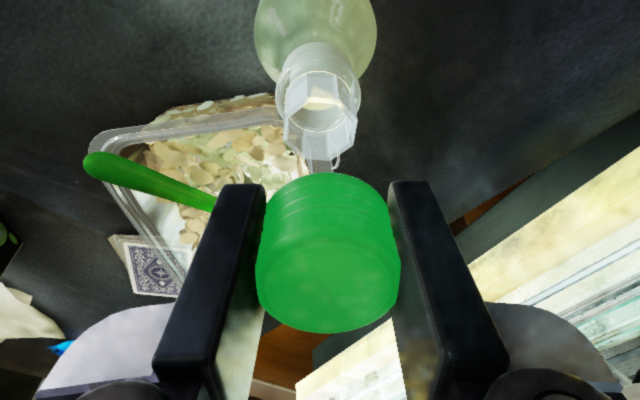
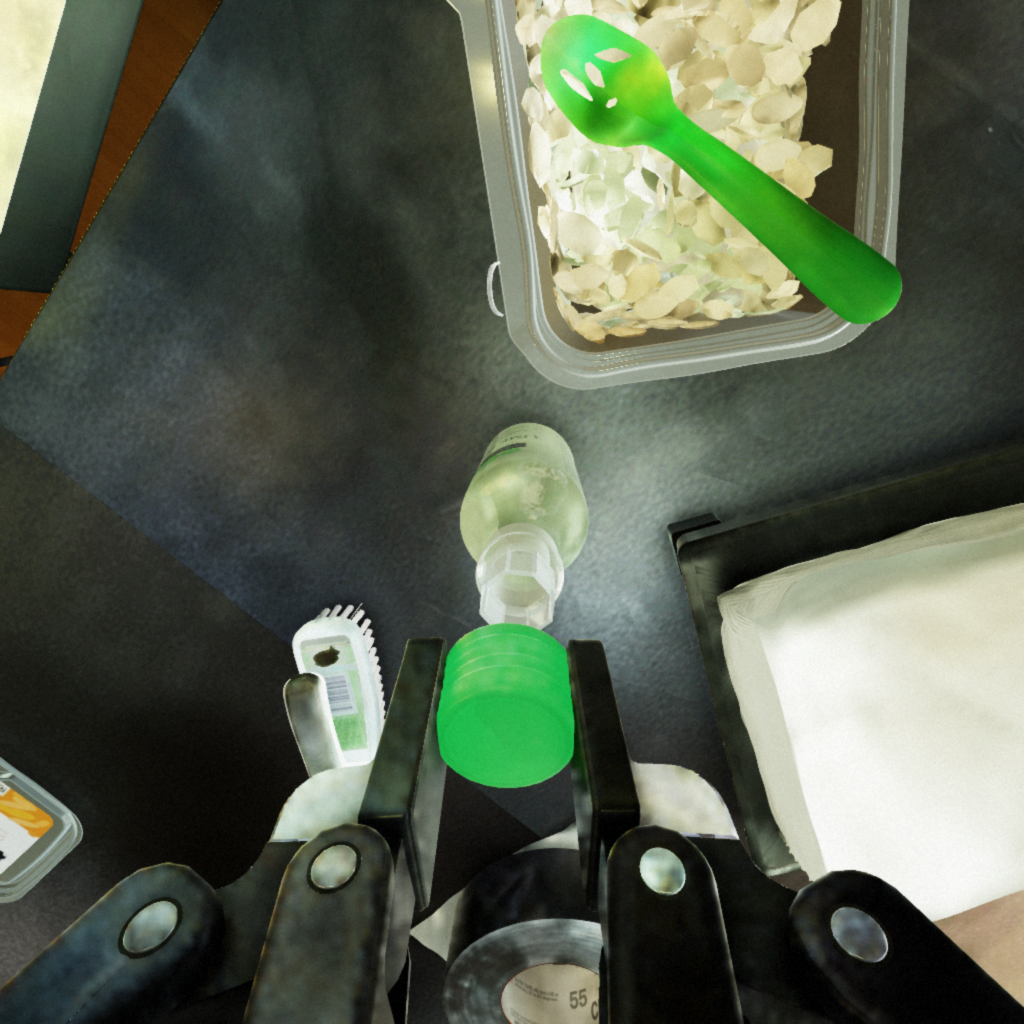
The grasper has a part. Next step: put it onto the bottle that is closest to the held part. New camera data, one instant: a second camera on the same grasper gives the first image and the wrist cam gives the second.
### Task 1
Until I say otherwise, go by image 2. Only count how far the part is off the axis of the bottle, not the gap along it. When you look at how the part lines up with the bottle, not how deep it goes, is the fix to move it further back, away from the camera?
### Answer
Yes
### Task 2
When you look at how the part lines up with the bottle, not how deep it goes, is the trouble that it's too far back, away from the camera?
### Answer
No
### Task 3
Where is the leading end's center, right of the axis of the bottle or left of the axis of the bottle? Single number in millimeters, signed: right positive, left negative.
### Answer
-0.6
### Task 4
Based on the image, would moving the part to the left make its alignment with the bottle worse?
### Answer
Yes
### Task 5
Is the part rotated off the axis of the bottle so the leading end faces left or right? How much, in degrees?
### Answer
1.3° left
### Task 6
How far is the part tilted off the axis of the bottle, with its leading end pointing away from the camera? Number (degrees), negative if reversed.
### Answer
-8.6
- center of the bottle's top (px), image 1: [319, 130]
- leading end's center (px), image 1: [325, 222]
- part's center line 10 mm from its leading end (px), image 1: [327, 256]
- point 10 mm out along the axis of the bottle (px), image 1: [320, 153]
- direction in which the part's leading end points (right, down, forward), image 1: [-0.01, -0.57, 0.82]
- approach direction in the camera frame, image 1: [-0.03, -0.68, 0.73]
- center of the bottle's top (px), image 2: [517, 604]
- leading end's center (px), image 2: [509, 668]
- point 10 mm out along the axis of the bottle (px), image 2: [515, 623]
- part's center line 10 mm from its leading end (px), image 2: [506, 707]
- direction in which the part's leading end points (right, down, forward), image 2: [0.03, -0.44, 0.90]
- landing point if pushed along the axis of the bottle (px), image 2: [515, 598]
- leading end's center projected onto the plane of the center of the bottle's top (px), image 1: [321, 136]
